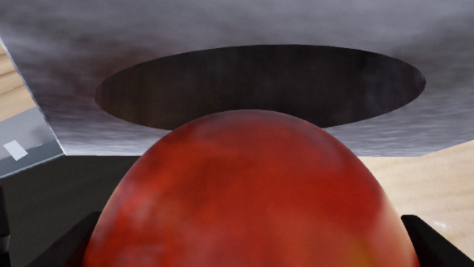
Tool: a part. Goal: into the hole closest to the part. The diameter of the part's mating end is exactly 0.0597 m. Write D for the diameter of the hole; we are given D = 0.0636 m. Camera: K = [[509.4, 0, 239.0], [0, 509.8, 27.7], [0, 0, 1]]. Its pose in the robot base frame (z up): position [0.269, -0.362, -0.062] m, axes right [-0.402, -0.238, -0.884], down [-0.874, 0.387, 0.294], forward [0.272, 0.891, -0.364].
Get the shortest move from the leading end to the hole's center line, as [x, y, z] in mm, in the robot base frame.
[-1.4, 1.7, -3.3]

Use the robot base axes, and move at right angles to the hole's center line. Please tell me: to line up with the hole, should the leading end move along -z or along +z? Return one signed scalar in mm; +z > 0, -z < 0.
-3.3

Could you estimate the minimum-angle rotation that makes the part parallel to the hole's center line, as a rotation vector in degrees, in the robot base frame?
[2, 1, 5]

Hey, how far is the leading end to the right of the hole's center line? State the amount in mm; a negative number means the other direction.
-3.0

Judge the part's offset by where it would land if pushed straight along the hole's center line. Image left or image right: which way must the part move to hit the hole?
Image right

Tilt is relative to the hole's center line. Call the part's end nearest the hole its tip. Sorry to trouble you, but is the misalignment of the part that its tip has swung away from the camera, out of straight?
No

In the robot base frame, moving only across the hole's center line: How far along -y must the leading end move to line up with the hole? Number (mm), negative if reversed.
-1.7

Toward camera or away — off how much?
2.6 mm toward the camera.

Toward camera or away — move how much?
2.6 mm away from the camera.

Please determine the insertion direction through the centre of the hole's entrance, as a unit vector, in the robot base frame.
[0.92, 0.00, -0.39]
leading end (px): (243, 111)
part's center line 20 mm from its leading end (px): (247, 222)
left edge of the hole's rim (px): (99, 108)
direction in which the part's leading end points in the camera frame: [-0.03, -0.95, 0.30]
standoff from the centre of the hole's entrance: 2.4 mm
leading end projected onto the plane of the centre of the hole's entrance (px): (243, 99)
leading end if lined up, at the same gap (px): (259, 114)
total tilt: 5 degrees
